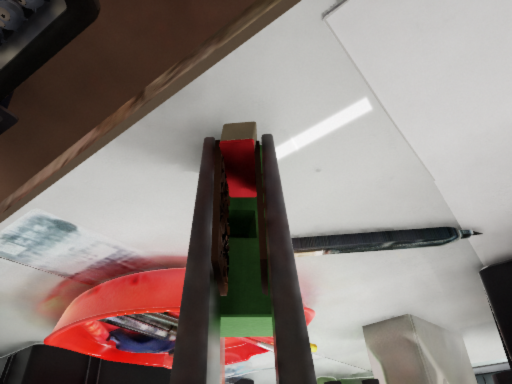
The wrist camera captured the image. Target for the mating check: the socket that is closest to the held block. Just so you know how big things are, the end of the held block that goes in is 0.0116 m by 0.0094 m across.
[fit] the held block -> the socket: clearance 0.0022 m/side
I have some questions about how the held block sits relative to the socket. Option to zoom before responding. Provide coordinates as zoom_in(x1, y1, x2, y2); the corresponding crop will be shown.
zoom_in(140, 90, 340, 290)
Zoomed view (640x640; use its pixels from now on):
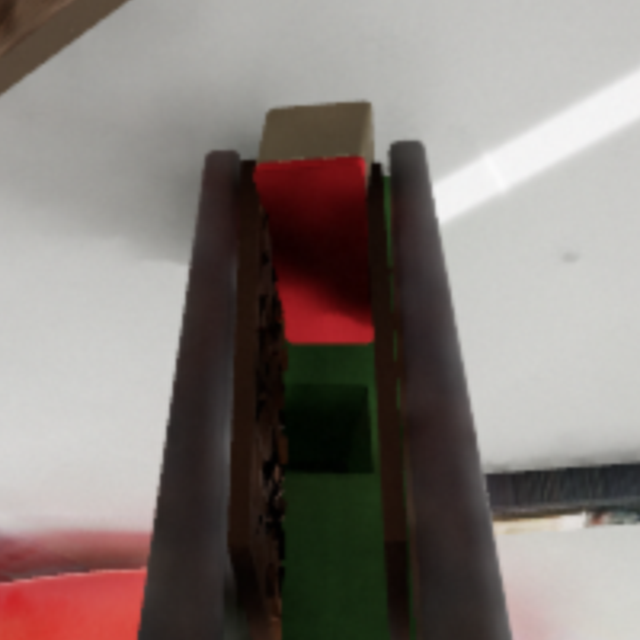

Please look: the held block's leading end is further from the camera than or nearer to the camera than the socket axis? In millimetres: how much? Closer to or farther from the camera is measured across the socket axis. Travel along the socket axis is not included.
further, 10.3 mm

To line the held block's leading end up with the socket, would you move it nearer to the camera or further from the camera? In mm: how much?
nearer, 10.3 mm

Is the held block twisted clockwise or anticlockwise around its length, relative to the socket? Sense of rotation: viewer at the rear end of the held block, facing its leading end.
clockwise

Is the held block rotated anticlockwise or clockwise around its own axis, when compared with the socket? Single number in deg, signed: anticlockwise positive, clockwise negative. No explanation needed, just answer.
-8.6

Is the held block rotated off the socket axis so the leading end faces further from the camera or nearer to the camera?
further

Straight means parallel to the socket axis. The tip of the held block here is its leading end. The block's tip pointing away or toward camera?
away

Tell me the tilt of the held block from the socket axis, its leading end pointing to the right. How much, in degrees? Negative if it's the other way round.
11.2

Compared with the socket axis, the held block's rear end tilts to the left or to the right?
left

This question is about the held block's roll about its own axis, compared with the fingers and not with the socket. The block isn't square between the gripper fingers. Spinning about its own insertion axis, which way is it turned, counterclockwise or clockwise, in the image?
clockwise

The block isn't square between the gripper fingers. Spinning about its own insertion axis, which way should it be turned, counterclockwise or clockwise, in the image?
counterclockwise

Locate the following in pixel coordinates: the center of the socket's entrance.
[310, 426]

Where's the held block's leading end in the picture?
[333, 316]

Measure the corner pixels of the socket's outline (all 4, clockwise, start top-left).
[250, 380], [368, 385], [373, 474], [249, 470]

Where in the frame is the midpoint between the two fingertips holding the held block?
[322, 230]

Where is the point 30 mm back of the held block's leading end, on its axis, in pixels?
[312, 156]

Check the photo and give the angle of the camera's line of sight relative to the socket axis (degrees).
32.3°

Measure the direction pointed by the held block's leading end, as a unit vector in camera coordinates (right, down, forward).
[0.05, 0.57, 0.82]

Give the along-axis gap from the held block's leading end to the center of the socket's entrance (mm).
10.9 mm

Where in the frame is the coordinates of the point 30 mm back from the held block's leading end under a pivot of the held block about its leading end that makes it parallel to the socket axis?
[368, 151]

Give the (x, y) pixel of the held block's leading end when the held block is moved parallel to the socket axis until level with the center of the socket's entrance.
[323, 364]
